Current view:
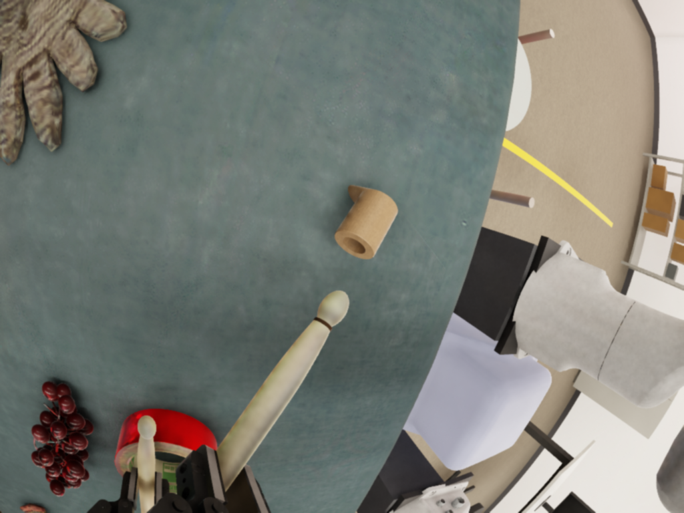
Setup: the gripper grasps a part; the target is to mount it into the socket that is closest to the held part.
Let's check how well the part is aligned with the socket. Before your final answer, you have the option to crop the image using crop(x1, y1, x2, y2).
crop(220, 190, 410, 380)
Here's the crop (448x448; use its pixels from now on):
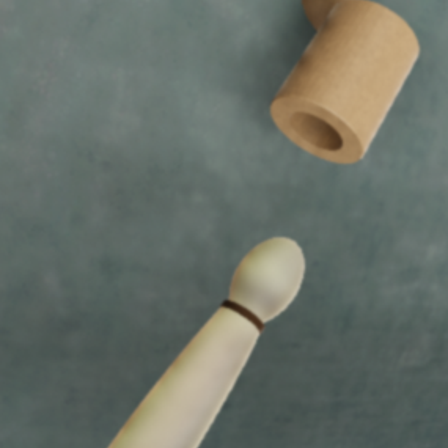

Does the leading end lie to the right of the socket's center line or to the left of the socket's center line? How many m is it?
right, 0.0092 m

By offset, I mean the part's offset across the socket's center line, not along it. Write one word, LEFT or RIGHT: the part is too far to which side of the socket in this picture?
RIGHT

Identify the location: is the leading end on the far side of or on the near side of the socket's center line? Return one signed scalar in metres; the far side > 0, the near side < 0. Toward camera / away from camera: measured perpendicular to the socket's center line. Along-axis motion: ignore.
-0.0102

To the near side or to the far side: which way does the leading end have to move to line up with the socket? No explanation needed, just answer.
far side

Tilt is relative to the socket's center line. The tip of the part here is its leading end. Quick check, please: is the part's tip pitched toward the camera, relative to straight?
No

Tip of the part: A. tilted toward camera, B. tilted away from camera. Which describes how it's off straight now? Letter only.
B

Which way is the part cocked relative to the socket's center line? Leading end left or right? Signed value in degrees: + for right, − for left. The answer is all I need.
3

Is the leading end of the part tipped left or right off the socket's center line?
right

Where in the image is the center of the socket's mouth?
(315, 131)

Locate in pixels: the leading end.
(292, 242)

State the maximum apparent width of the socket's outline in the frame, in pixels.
60 px

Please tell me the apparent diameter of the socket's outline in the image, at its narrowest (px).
26 px

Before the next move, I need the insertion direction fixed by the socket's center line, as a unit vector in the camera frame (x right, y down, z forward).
[0.48, -0.78, 0.39]

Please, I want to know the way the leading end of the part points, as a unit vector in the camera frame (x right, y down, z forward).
[0.52, -0.73, 0.44]

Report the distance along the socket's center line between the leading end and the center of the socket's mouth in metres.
0.0335 m

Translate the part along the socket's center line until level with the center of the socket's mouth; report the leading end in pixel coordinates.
(354, 134)

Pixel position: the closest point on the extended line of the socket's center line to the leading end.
(254, 233)

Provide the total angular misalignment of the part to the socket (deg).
5 degrees
